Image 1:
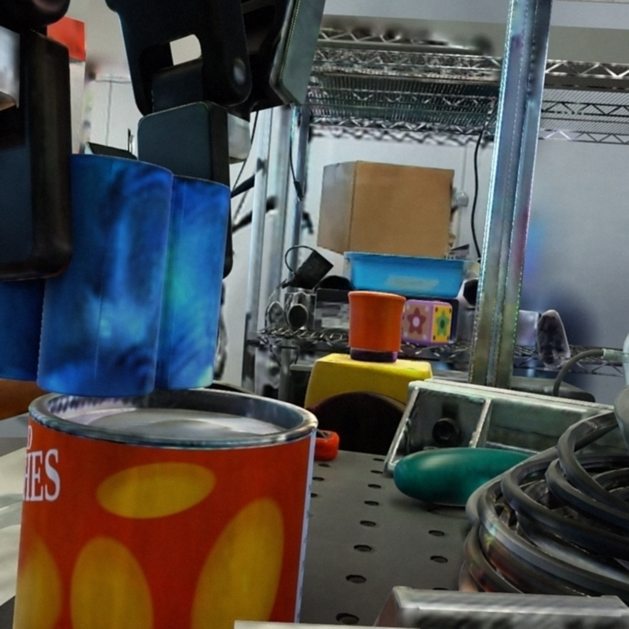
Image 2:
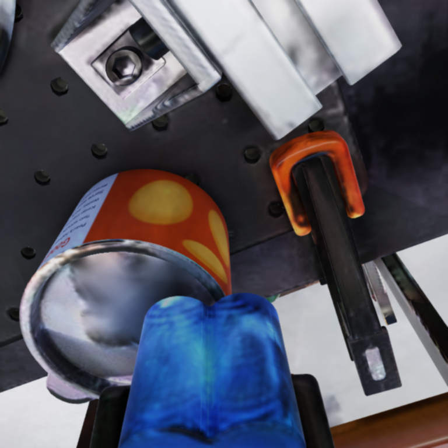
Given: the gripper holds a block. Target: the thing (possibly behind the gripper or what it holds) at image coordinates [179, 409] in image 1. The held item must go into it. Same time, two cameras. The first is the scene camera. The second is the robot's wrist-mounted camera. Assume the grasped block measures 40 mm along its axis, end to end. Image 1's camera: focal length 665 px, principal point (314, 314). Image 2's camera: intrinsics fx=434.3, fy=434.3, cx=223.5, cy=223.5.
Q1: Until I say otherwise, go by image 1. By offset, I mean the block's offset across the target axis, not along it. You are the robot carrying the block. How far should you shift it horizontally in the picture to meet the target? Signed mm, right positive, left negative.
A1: +16.8 mm

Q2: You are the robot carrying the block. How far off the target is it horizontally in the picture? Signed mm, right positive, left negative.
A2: -16.8 mm

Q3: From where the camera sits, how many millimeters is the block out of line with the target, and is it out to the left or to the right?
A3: 16.8 mm, to the left

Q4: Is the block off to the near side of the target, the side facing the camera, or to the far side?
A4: near

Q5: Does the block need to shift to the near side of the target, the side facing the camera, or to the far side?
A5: far
